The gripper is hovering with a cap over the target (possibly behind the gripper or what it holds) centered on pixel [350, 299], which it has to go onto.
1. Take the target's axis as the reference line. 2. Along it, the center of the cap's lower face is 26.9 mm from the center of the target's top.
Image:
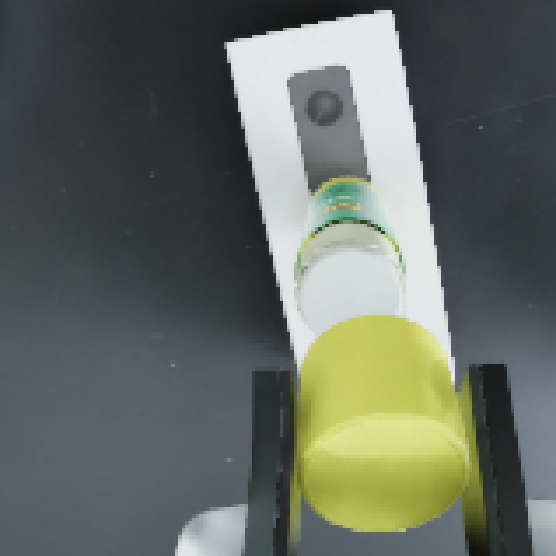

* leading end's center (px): (374, 375)
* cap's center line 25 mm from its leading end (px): (383, 463)
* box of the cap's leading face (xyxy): [300, 313, 448, 430]
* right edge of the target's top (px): (403, 295)
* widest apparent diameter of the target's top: 106 px
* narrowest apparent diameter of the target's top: 99 px
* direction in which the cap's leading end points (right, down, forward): [0.00, -0.52, 0.85]
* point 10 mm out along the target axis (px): (351, 313)
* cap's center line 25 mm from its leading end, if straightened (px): (380, 435)
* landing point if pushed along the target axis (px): (369, 330)
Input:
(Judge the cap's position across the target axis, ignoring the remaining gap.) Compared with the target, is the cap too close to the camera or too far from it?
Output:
Too far
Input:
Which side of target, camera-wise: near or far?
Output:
Far.
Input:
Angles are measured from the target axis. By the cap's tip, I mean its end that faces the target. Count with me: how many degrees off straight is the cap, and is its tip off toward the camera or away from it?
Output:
14 degrees, toward the camera.
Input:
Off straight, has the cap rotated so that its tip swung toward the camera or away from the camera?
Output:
Toward the camera
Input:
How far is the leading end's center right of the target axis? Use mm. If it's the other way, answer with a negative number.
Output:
3.9
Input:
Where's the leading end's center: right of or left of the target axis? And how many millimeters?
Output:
right, 3.9 mm
